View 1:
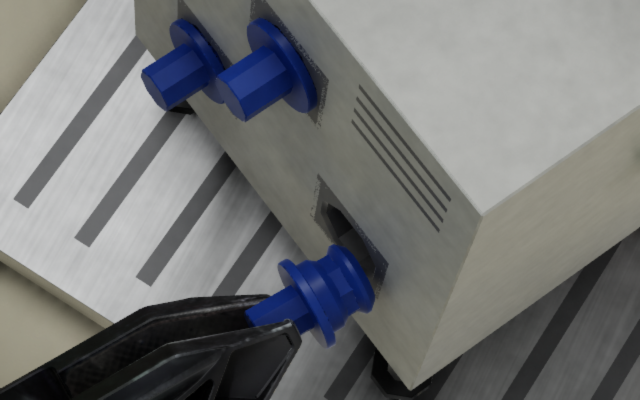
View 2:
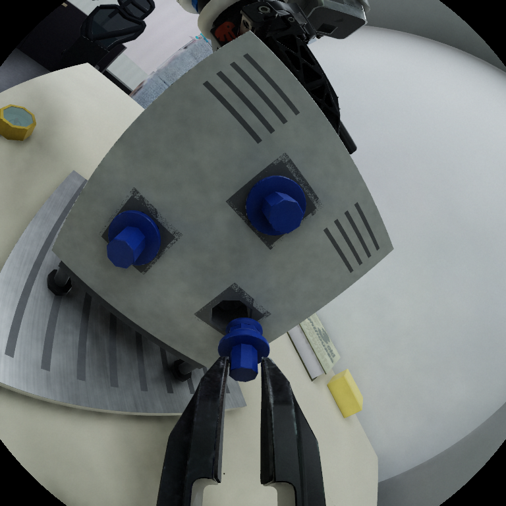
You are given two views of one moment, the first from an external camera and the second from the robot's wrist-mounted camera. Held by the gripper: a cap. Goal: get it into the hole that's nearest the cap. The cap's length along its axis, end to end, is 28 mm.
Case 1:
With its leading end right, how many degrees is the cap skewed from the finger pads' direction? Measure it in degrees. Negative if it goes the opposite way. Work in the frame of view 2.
0

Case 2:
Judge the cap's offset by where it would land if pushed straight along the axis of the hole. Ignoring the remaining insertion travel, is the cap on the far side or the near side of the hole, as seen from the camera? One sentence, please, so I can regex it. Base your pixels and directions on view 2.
It is on the far side.

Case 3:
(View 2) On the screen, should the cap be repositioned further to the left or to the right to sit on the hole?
It should be repositioned further to the left.

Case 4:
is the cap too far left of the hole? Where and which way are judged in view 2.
no

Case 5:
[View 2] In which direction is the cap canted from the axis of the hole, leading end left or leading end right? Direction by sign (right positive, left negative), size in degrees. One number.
6

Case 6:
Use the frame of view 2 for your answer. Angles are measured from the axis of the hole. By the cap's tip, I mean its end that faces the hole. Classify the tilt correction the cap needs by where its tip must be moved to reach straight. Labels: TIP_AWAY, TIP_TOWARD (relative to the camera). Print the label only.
TIP_TOWARD

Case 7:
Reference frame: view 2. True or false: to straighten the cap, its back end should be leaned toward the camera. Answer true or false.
false

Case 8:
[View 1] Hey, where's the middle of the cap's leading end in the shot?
(359, 273)

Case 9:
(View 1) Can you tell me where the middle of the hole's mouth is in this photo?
(348, 239)

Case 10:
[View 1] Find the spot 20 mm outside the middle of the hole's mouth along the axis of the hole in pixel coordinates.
(279, 286)

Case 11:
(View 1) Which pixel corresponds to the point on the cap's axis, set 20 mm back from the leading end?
(285, 316)

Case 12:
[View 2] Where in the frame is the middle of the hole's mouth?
(230, 316)

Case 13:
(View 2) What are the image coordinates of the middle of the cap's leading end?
(244, 328)

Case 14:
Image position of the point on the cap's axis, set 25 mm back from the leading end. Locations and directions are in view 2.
(243, 369)

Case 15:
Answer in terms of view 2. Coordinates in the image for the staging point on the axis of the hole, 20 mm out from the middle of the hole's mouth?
(232, 347)

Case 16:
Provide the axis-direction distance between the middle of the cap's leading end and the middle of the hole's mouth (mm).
3.3 mm

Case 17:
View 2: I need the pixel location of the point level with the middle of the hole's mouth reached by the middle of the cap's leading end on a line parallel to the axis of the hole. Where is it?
(243, 323)

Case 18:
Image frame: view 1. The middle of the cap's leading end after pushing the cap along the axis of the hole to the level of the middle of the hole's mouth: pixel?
(370, 265)
